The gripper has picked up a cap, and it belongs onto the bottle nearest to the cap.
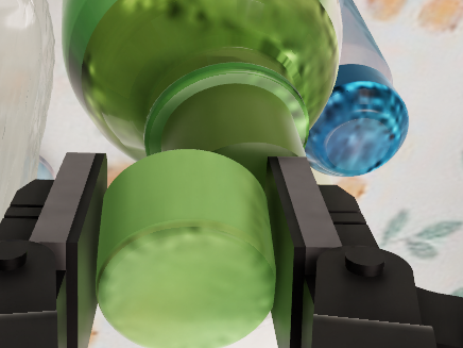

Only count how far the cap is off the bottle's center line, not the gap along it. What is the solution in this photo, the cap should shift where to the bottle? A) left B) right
B
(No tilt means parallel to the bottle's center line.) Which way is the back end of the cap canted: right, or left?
It's canted left.
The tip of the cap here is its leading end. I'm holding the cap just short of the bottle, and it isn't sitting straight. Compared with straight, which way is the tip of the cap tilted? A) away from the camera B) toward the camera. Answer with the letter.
A
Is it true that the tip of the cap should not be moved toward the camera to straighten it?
No
